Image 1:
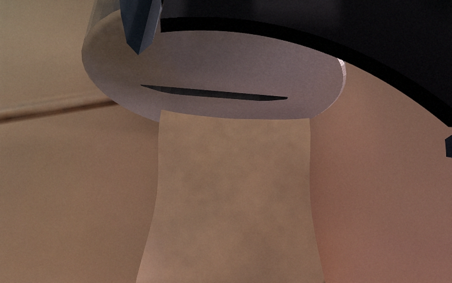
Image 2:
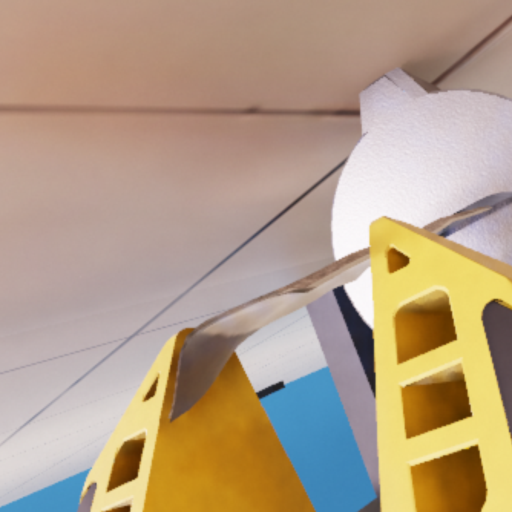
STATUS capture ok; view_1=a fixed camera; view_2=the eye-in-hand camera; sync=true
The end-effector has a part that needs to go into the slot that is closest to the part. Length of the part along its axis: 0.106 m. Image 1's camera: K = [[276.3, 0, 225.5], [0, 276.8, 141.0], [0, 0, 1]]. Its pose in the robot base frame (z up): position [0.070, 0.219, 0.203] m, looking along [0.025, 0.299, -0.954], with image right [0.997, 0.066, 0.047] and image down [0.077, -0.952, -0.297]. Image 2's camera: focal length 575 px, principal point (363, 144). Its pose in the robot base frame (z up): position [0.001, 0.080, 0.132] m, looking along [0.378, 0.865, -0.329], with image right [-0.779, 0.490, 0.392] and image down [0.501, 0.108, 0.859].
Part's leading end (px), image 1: (235, 115)
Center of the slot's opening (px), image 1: (214, 94)
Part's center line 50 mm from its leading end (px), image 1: (229, 253)
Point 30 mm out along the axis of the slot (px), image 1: (208, 167)
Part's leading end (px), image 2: (418, 239)
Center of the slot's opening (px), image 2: (448, 226)
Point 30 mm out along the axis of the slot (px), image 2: (412, 227)
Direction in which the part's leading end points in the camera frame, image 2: [0.43, -0.02, 0.90]
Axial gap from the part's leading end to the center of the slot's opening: 0.86 cm
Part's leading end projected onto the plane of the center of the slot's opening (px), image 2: (428, 238)
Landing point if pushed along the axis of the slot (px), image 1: (236, 95)

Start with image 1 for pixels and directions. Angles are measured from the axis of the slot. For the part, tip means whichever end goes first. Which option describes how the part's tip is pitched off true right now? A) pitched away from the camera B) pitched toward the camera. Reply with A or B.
A
